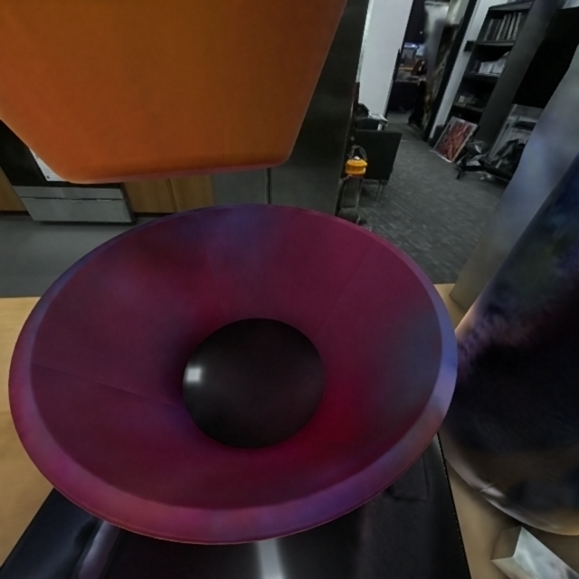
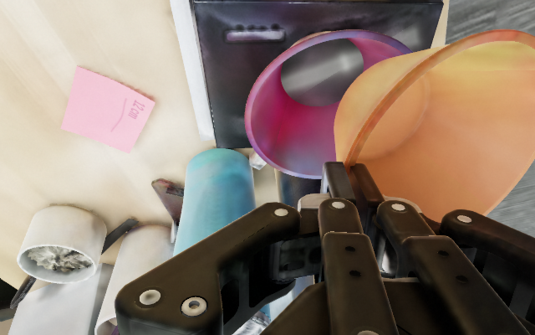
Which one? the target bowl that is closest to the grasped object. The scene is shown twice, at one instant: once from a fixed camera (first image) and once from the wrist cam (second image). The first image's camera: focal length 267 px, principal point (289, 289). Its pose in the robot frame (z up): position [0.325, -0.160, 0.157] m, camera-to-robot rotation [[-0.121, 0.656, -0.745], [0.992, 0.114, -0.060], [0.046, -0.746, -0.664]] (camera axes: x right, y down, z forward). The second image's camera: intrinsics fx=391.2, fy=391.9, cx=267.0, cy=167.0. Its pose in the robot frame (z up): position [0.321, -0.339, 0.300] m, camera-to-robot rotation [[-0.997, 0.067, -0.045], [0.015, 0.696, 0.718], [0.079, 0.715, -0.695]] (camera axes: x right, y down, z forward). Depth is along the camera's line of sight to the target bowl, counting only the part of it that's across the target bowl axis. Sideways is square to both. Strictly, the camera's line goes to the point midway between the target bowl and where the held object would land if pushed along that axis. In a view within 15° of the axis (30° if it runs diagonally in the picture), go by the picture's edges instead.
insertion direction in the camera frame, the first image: [-0.05, 0.75, 0.66]
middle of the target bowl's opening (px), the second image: (336, 117)
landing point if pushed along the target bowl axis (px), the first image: (202, 245)
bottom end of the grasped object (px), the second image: (381, 111)
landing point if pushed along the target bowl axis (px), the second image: (369, 85)
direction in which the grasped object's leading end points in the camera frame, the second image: [-0.36, -0.53, 0.76]
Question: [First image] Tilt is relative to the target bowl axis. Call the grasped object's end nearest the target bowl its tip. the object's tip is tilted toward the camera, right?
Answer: yes
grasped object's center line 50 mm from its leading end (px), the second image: (443, 155)
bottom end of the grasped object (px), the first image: (188, 174)
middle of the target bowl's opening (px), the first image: (253, 283)
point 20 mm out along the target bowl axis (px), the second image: (342, 137)
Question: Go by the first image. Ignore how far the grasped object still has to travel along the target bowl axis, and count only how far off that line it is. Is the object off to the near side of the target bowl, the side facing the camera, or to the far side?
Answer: far
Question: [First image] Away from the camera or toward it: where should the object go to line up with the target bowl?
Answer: Toward it
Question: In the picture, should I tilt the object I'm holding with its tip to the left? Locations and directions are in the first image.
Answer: Yes
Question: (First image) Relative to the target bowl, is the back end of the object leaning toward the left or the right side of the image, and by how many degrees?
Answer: Toward the left side, 3 degrees
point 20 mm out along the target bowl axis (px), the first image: (250, 227)
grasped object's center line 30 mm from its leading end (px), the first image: (161, 53)
